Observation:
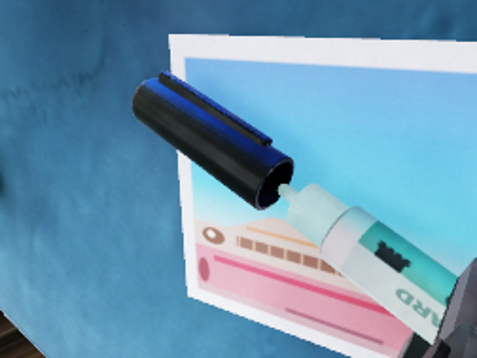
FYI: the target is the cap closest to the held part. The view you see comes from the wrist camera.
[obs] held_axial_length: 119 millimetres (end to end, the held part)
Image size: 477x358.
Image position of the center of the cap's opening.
(275,185)
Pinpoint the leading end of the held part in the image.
(279,186)
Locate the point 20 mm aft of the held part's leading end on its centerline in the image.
(339,231)
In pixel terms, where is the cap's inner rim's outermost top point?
(290,162)
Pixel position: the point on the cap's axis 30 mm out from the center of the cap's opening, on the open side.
(370,250)
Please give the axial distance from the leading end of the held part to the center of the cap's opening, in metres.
0.0011
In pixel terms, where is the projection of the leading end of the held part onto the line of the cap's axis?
(278,187)
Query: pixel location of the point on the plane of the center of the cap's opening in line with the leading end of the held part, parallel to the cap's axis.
(276,184)
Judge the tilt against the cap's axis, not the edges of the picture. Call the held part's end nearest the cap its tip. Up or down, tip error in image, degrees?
Up 2°
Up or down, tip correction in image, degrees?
Down 2°
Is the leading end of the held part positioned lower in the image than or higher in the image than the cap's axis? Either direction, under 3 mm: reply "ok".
ok
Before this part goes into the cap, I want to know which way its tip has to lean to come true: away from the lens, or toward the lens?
Toward the lens
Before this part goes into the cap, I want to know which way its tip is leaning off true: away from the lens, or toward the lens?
Away from the lens
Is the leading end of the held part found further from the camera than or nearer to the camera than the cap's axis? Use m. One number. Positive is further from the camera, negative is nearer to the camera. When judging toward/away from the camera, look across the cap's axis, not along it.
0.0002
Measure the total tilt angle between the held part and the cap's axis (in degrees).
3
